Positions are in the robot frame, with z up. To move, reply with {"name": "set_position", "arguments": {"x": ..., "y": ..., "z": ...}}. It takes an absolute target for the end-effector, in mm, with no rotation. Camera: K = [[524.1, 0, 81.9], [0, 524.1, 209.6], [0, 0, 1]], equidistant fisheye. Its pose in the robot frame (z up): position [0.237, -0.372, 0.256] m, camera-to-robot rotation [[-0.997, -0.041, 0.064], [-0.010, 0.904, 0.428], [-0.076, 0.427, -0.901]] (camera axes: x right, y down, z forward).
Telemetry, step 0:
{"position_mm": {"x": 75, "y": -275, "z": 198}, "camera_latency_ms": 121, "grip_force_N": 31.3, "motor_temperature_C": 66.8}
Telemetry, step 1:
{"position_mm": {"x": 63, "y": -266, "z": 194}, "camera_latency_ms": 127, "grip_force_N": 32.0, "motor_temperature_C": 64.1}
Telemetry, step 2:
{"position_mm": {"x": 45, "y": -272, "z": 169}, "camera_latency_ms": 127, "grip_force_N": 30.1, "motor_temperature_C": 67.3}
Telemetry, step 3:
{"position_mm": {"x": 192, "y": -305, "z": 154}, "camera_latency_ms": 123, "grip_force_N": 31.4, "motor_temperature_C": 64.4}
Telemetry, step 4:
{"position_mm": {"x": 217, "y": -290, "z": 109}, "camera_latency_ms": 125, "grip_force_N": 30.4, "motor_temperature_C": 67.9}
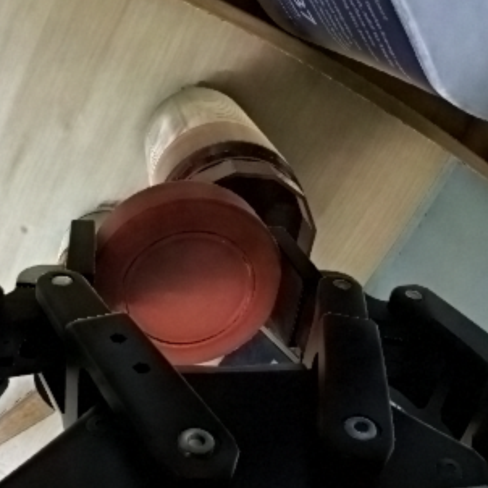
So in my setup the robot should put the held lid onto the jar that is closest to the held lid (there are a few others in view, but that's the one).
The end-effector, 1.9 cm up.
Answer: {"name": "set_position", "arguments": {"x": 217, "y": -290, "z": 128}}
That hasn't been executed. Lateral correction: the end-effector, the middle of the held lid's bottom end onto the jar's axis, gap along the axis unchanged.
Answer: {"name": "set_position", "arguments": {"x": 196, "y": -293, "z": 109}}
